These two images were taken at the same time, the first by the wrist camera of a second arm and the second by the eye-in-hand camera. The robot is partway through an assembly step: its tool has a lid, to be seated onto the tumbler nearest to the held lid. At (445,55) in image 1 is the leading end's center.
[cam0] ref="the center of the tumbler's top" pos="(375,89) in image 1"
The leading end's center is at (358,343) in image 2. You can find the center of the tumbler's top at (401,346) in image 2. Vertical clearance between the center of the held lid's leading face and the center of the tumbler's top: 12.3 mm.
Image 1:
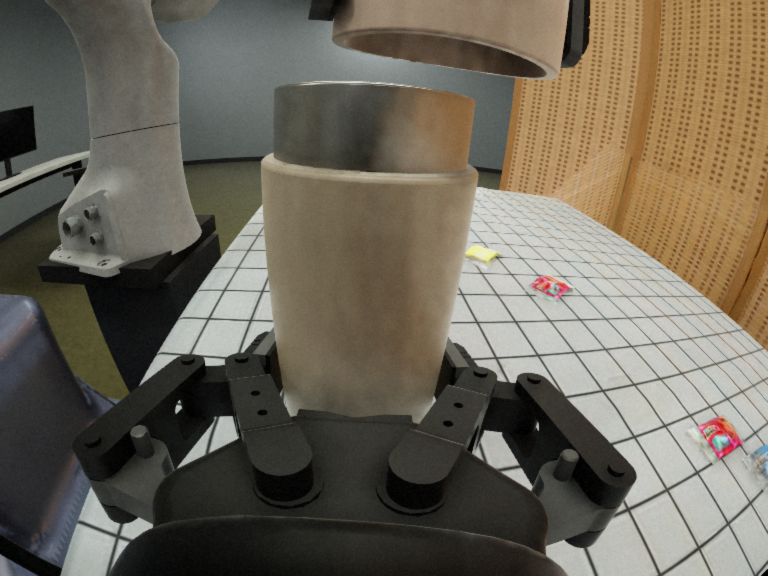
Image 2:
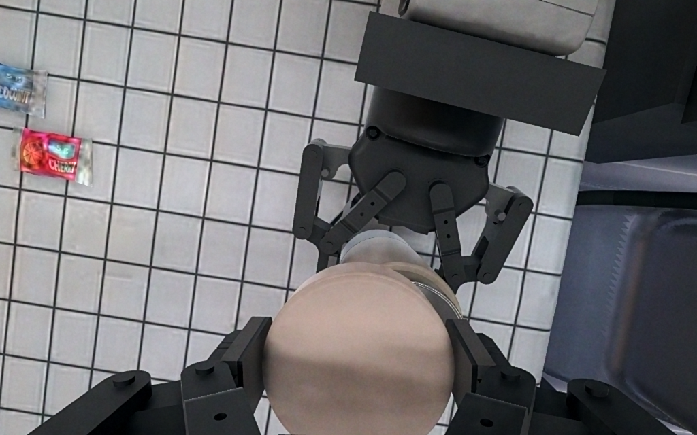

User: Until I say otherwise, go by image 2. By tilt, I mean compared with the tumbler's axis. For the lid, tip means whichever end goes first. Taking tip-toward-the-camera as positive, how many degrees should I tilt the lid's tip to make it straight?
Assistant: 3 degrees
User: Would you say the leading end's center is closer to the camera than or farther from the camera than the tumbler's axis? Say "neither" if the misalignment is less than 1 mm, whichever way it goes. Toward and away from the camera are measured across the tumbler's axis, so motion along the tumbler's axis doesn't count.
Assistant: closer
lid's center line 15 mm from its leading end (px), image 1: (451,8)
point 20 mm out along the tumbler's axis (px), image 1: (380,24)
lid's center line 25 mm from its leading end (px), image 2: (357,369)
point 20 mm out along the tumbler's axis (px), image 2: (407,366)
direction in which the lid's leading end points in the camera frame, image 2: [0.03, -0.02, 1.00]
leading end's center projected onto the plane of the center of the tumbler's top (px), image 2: (357,332)
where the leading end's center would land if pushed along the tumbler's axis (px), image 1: (441,95)
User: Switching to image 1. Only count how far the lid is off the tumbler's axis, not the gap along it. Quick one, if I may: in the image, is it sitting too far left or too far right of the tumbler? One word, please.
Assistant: right
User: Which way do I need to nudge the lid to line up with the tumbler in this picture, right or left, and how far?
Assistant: Left, 19 mm
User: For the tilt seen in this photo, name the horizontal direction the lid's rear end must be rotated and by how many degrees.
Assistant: Left, 2°
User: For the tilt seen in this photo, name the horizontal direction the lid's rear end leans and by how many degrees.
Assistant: Right, 2°
